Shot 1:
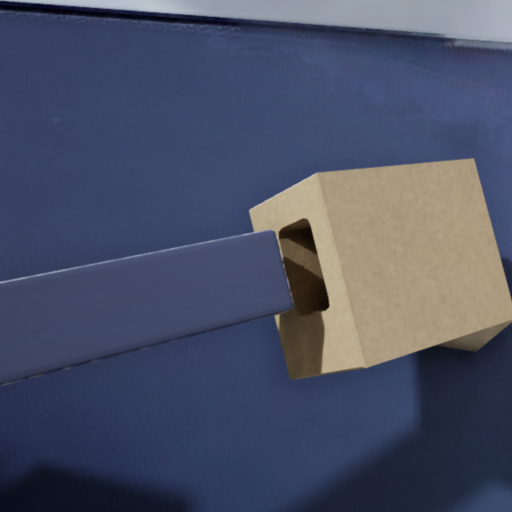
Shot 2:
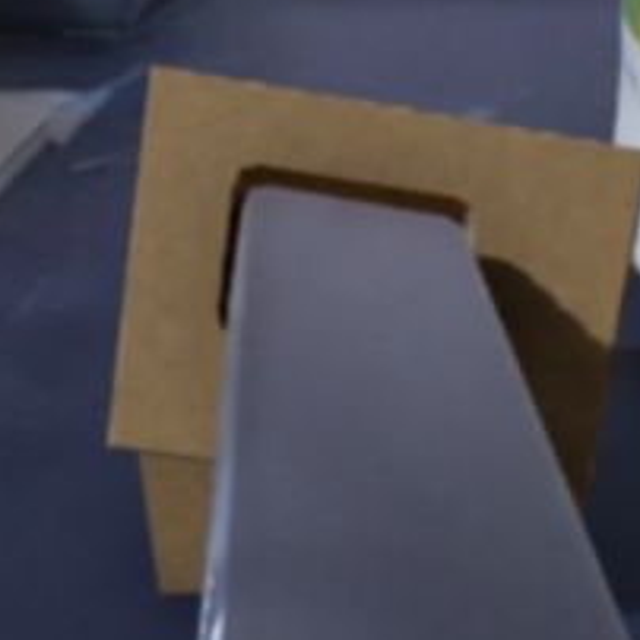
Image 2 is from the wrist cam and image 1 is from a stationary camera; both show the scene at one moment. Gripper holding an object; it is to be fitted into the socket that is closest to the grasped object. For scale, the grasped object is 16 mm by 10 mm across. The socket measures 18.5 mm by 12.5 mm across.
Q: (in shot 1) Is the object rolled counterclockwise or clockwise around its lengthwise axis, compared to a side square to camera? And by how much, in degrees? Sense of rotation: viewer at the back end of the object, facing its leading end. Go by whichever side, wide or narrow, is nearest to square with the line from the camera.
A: counterclockwise, 4°
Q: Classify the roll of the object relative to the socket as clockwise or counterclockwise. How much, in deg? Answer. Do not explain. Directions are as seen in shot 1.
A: clockwise, 1°
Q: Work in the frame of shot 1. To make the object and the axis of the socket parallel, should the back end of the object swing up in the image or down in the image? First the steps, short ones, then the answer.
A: Leading end at (279, 271)
30 mm back along its center line: (112, 309)
If it were straight, that would be at (120, 302)
The difference has a component of 5.4 px down in the image
At about 5.91 px/mm, that's 5.4 / 5.91 = 0.9 mm
Its back end leans asin(0.9 / 30) = 2° that way, so its leading end points up in the image
Answer: up
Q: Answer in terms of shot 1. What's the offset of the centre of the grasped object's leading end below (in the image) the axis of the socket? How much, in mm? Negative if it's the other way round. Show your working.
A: Leading end at (279, 271), socket at (303, 268)
Gap along the axis ≈ 5.2 mm
Pushed straight in, it lands at (302, 266)
Its miss has a component of 1.5 px up in the image
Scale that way ≈ 5.04 px/mm
Offset = 1.5 / 5.04 = 0.3 mm
Answer: -0.3
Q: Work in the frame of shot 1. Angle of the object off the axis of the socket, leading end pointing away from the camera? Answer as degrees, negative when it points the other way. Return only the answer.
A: -13
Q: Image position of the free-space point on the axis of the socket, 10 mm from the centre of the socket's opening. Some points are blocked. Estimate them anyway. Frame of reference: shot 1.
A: (258, 277)
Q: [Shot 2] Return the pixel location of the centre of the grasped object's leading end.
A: (345, 269)
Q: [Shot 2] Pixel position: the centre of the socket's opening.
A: (346, 268)
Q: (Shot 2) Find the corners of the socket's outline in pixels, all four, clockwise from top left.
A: (235, 160), (480, 201), (452, 372), (212, 334)
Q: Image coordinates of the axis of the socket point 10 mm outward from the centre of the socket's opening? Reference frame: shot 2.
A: (354, 265)
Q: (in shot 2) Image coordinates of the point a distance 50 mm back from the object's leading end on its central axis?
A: (376, 494)
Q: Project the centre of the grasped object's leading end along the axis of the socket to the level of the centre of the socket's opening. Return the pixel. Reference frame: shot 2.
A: (341, 271)
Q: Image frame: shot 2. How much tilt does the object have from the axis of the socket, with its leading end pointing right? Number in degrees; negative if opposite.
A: 2
